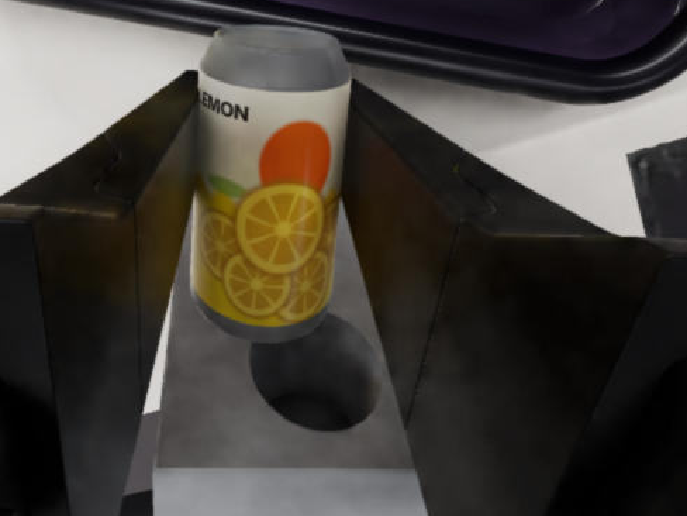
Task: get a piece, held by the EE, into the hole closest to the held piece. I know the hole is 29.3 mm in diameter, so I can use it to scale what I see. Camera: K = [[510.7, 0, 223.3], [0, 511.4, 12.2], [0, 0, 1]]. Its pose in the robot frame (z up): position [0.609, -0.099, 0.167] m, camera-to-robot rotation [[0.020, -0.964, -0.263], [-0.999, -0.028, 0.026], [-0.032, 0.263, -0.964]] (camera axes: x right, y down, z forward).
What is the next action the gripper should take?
Tilt the piece's rear end 7° towards the camera, pivoting on its leading end. Shift the piece 12.4 mm right and 6.6 mm away from the camera. Then push it straight in.
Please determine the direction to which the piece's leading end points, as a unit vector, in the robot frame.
[-0.99, 0.02, 0.11]
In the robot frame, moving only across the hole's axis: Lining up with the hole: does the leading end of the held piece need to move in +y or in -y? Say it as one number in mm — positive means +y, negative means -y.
-13.3
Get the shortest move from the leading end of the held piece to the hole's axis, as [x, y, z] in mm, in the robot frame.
[0.0, -13.3, -4.7]
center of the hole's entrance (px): (314, 362)
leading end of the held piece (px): (259, 290)
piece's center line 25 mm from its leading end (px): (267, 174)
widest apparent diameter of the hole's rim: 141 px
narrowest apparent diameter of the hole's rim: 114 px
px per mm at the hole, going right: 4.6
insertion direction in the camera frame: [-0.02, 0.96, 0.26]
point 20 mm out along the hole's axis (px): (320, 288)
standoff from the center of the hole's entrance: 23.2 mm
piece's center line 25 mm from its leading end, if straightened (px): (264, 182)
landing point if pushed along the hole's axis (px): (255, 379)
